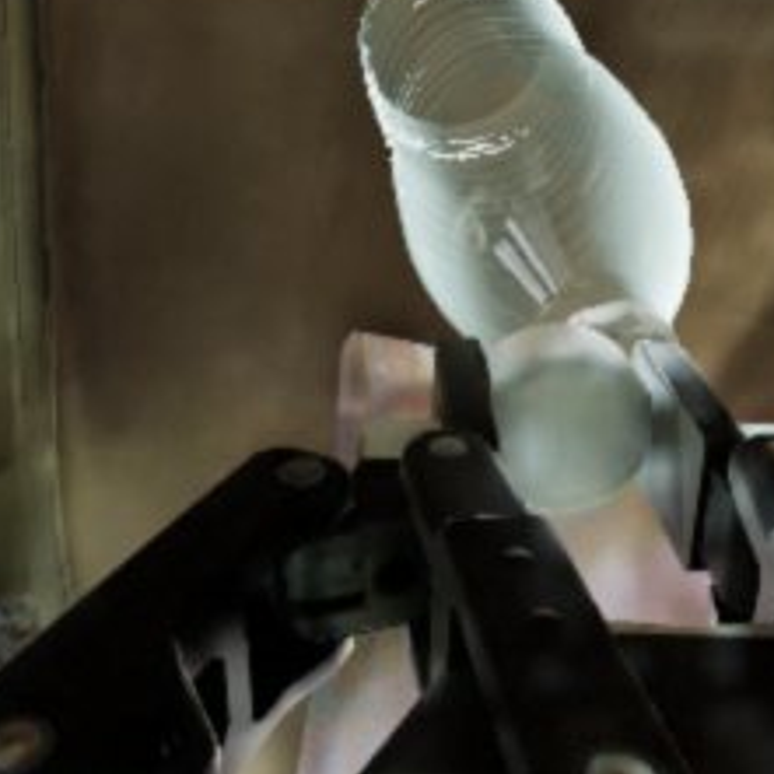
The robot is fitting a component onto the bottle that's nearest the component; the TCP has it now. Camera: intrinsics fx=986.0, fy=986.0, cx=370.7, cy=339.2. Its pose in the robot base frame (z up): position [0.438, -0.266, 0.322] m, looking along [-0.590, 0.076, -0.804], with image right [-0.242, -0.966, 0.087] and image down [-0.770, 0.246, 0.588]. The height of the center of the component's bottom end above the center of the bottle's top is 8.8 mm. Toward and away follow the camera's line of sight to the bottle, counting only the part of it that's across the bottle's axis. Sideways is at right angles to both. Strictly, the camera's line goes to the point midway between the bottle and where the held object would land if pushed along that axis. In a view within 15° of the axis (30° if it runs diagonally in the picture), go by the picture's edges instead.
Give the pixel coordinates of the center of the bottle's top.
(620, 381)
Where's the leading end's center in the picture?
(551, 403)
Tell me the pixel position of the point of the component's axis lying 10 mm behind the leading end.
(562, 430)
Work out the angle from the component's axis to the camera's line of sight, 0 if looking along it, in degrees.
27.8°
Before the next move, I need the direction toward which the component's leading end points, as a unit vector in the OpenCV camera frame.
[0.00, -0.38, 0.93]
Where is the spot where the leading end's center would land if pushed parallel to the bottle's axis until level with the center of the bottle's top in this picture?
(540, 371)
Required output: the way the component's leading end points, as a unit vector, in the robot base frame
[-0.25, -0.02, -0.97]
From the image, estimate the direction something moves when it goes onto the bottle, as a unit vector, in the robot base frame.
[0.00, 0.00, -1.00]
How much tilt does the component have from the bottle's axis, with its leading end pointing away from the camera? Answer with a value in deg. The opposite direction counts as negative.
14.7
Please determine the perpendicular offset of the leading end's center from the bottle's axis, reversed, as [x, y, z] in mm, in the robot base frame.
[-7.0, -13.8, 0.0]
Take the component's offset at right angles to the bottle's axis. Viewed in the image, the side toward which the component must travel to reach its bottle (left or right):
Right
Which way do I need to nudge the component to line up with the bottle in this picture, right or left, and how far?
Right, 12.4 mm
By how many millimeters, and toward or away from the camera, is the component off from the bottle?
9.3 mm toward the camera.
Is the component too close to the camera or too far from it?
Too close
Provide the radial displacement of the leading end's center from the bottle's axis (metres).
0.0155 m
